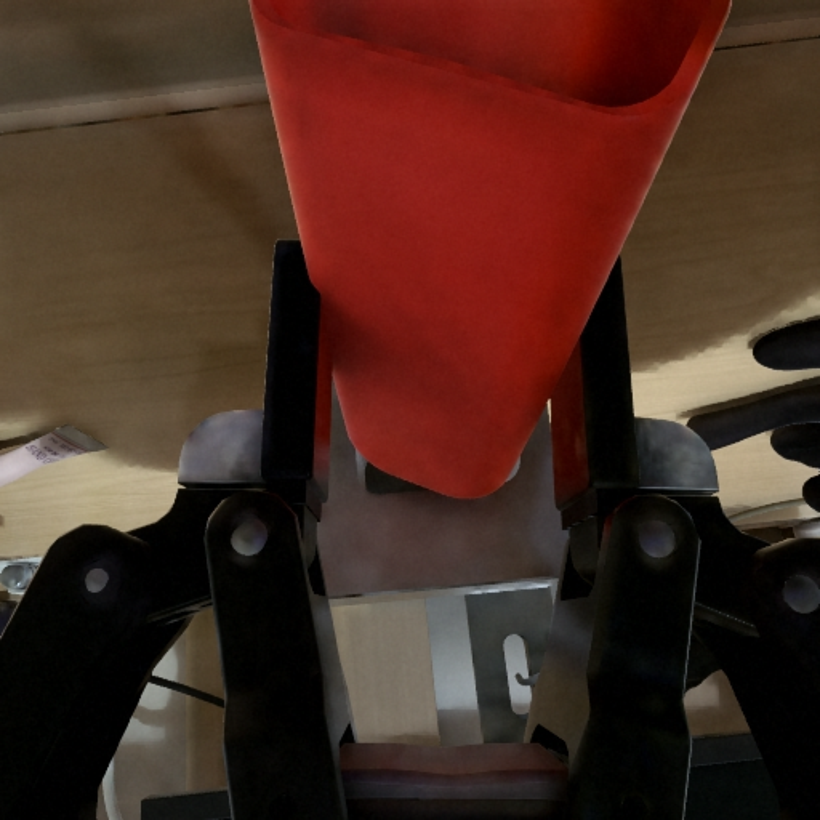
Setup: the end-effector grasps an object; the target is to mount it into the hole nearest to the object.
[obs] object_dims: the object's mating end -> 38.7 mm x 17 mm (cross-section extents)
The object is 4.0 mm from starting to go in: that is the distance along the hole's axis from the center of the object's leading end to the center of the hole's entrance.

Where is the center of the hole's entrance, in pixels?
(438, 452)
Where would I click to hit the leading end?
(429, 460)
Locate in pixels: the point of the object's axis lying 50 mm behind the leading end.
(441, 342)
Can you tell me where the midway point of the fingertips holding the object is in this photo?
(445, 270)
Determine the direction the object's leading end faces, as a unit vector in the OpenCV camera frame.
[-0.01, 0.47, 0.88]
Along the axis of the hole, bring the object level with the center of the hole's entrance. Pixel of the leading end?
(429, 465)
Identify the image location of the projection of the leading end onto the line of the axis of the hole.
(439, 447)
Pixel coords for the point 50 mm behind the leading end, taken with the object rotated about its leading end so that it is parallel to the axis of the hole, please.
(435, 386)
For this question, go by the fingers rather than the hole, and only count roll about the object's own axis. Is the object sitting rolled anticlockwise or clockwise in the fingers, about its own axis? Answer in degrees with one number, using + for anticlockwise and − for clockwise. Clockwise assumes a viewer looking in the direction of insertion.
-21.2
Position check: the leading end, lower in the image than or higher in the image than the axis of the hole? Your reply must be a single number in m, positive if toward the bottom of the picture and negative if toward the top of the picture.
+0.0032
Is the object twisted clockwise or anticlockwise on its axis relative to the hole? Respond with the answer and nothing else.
clockwise
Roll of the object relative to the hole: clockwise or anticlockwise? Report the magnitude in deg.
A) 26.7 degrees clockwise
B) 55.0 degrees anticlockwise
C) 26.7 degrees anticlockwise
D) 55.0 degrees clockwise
A
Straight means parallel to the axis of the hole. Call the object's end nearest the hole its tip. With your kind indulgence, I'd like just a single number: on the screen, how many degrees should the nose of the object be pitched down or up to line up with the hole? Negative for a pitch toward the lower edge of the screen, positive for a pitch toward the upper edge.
+9.5°
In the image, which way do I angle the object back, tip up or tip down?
Tip up
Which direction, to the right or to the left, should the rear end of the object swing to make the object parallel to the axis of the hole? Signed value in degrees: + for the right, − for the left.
-1.3
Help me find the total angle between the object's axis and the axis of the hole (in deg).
9.6 degrees
